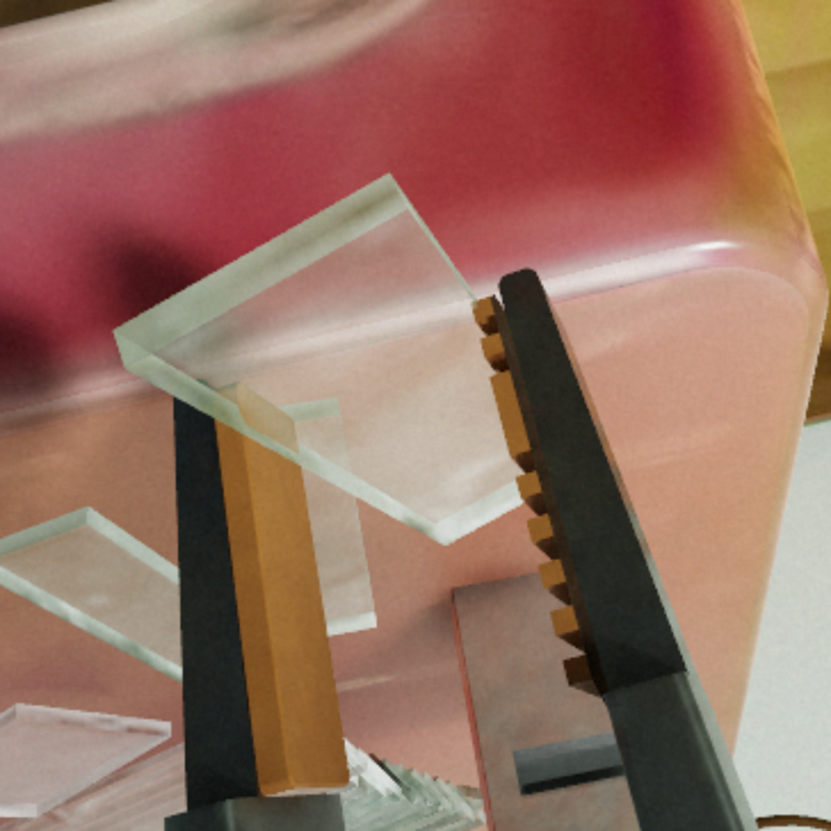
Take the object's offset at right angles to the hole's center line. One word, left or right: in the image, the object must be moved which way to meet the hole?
right
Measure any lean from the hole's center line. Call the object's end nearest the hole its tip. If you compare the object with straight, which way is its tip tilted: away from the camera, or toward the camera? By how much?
Away from the camera, 20 degrees
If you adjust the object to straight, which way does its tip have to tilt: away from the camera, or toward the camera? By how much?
Toward the camera, 20 degrees
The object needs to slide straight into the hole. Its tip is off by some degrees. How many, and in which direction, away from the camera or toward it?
20 degrees, away from the camera.
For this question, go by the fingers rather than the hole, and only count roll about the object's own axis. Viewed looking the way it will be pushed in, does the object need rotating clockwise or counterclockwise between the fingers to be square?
clockwise
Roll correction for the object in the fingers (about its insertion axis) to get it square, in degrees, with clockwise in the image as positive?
12°
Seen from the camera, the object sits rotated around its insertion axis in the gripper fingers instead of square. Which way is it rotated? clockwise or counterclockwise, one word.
counterclockwise
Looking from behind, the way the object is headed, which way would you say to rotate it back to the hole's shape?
Clockwise.
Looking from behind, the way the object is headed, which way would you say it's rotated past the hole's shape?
Counterclockwise.
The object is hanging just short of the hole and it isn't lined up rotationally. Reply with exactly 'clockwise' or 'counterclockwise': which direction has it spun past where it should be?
counterclockwise
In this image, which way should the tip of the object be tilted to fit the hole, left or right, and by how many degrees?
Left, 11 degrees
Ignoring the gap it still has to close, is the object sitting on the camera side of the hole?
No
